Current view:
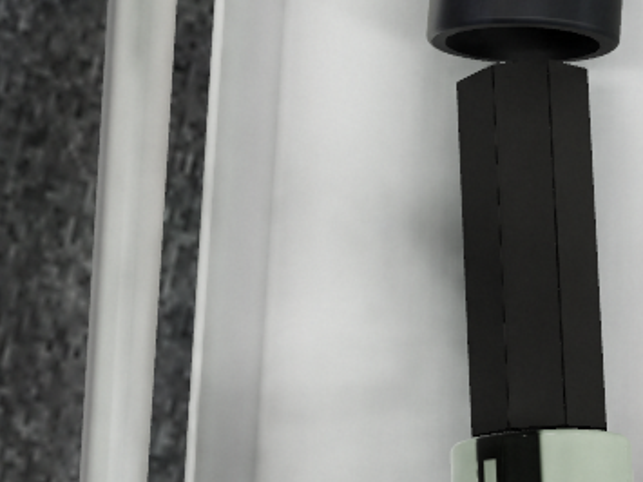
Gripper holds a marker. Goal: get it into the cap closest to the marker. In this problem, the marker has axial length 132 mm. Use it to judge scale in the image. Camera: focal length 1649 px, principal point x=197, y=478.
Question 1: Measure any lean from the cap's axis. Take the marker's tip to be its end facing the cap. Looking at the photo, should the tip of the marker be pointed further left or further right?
It should be pointed further right.
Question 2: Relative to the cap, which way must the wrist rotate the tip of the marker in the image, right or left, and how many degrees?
Right, 7 degrees
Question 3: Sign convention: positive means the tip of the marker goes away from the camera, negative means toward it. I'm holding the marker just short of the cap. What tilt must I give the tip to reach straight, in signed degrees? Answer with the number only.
-9
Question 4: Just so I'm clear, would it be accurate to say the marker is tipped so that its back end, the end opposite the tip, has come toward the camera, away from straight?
Yes
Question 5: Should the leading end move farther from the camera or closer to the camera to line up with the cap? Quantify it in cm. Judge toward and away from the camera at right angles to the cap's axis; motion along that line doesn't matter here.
Closer, 0.33 cm
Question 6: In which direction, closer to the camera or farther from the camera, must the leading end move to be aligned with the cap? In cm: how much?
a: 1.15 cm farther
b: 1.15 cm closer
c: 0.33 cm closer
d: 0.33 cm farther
c
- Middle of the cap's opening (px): x=521, y=44
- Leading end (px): x=522, y=84
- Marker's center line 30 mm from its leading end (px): x=536, y=376
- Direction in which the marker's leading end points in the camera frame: [-0.02, -0.99, 0.13]
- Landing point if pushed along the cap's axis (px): x=524, y=52
